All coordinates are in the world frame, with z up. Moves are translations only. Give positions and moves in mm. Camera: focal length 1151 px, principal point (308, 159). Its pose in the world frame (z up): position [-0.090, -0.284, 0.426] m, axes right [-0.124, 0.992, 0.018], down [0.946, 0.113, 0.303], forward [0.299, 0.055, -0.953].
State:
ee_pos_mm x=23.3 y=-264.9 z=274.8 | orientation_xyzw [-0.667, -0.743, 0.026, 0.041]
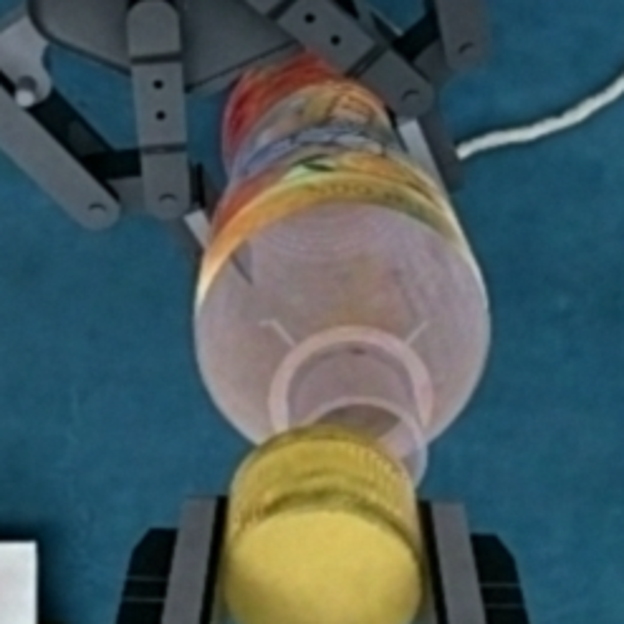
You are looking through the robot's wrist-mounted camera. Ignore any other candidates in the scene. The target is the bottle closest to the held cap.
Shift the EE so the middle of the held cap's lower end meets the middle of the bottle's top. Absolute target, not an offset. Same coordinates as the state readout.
x=26.2 y=-257.3 z=254.0

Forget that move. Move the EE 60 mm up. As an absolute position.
x=23.3 y=-264.9 z=334.8
